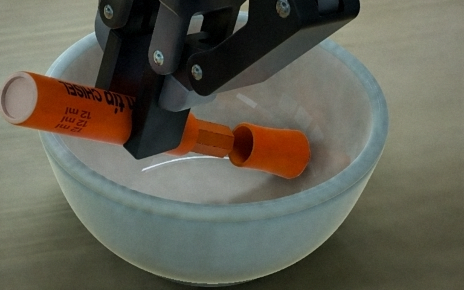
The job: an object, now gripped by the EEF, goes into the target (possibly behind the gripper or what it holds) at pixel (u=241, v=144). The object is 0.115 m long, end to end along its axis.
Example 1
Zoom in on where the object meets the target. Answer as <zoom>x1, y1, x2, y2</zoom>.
<zoom>150, 50, 320, 220</zoom>
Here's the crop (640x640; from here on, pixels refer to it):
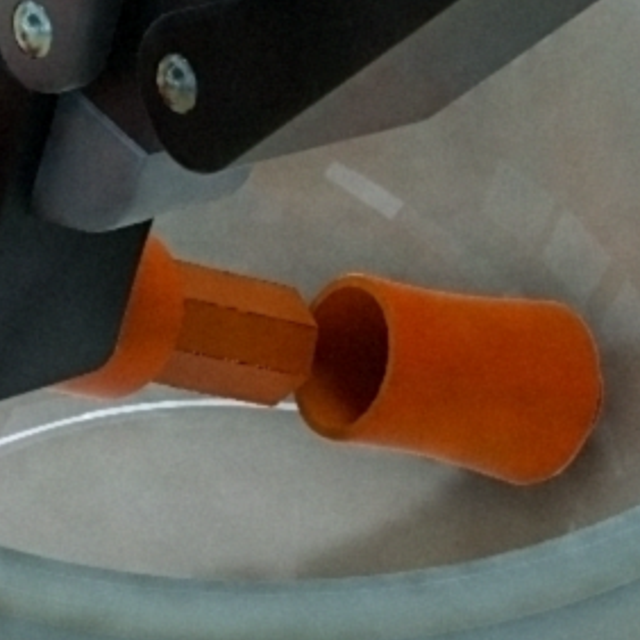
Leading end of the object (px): (265, 344)
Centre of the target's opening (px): (343, 357)
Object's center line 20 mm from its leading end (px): (152, 319)
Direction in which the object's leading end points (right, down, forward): [0.57, 0.12, 0.82]
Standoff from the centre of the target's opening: 5.6 mm
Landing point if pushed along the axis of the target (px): (307, 352)
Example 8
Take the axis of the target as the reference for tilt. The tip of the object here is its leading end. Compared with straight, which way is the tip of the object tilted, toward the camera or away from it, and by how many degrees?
Away from the camera, 17°
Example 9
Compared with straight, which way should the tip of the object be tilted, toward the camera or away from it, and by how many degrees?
Toward the camera, 17°
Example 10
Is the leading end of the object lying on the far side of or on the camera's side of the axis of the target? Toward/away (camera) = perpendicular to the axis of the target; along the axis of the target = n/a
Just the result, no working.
Far side
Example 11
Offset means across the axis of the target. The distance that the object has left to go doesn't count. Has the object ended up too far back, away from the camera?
Yes
